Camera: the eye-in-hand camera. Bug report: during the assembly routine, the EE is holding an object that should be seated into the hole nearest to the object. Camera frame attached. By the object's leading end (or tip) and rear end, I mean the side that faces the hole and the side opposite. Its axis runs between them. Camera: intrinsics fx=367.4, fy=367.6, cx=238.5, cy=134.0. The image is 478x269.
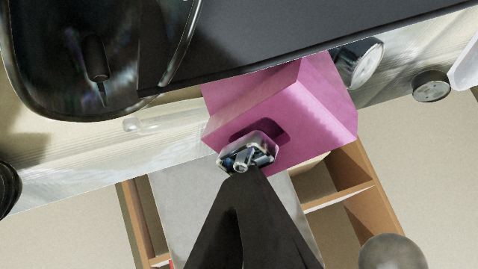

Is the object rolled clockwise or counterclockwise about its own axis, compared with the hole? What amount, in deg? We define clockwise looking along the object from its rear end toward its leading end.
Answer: 1.1 deg clockwise
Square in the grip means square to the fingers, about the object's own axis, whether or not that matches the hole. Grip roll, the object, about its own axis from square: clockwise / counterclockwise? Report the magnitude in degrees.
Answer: 0.2 deg counterclockwise
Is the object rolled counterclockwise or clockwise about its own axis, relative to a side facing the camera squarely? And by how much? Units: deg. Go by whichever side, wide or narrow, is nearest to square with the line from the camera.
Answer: 35.4 deg clockwise
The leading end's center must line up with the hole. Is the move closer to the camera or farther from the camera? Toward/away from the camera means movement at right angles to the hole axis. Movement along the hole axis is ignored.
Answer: Closer
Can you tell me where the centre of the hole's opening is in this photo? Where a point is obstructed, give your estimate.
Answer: (258, 139)
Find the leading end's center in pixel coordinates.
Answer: (249, 146)
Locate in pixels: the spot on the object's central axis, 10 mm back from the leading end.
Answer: (243, 171)
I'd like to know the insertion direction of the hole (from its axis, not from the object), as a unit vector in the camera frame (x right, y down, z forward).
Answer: [0.24, -0.71, 0.66]
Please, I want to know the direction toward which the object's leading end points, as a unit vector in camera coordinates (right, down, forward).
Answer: [0.22, -0.73, 0.65]
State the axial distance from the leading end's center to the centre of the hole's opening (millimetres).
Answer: 1.9
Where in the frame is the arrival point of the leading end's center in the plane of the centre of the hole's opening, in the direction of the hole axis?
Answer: (250, 142)
